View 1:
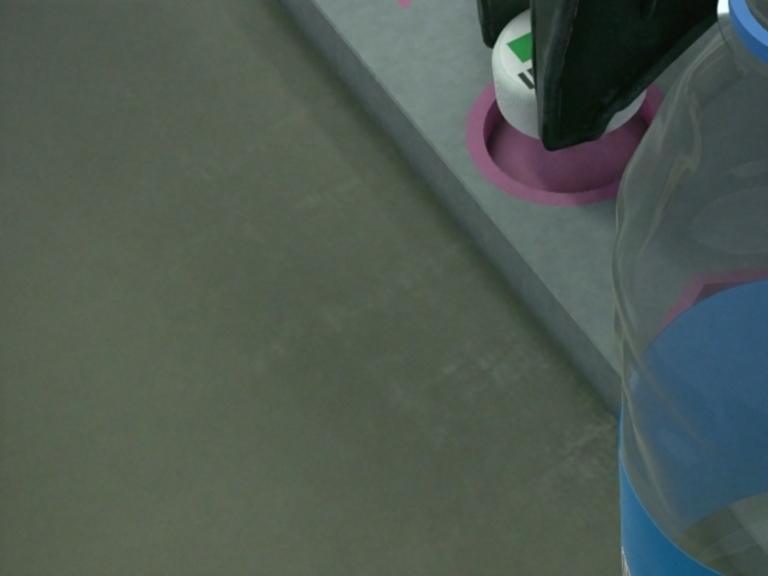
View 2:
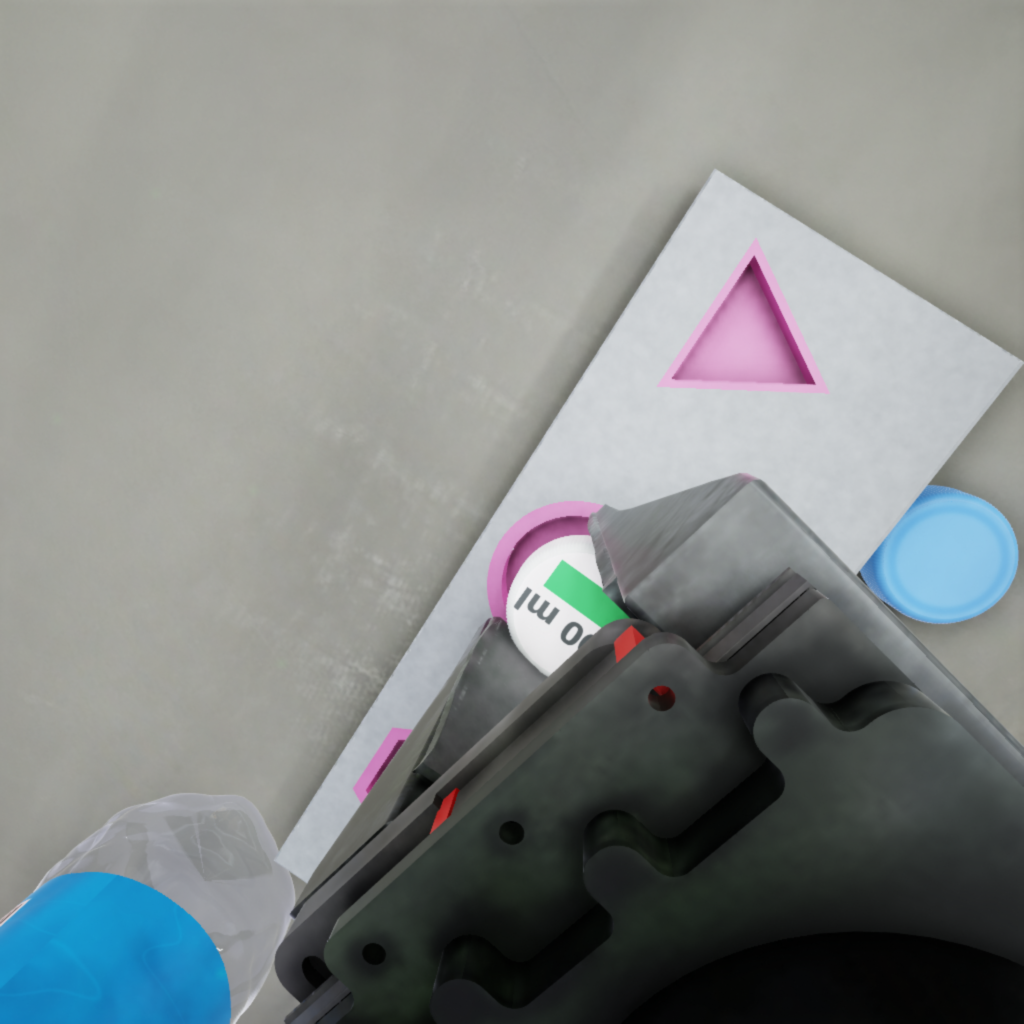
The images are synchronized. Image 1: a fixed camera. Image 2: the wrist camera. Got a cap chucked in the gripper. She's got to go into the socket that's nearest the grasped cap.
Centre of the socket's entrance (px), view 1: (568, 128)
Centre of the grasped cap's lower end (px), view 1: (571, 87)
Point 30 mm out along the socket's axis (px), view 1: (562, 31)
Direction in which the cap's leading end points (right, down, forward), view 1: [0.15, 0.65, 0.75]
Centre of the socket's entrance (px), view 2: (575, 589)
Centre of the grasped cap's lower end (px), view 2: (580, 603)
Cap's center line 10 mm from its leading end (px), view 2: (578, 613)
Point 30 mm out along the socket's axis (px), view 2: (565, 628)
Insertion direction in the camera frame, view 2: [0.15, -0.16, 0.98]
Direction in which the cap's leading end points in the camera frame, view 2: [0.15, -0.10, 0.98]
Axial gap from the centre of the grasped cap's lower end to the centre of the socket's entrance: 11.2 mm
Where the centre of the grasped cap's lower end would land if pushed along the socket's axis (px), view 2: (583, 590)
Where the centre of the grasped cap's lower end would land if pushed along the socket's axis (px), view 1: (573, 122)

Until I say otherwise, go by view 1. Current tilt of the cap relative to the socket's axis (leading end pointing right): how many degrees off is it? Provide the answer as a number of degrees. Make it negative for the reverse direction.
+3

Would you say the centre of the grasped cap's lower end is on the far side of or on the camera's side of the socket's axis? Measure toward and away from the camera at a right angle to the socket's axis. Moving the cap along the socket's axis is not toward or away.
Far side

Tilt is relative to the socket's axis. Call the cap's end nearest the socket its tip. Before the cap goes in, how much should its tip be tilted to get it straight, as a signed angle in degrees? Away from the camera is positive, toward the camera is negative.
+2°

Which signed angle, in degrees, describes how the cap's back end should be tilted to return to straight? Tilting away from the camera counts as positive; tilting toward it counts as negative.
-2°
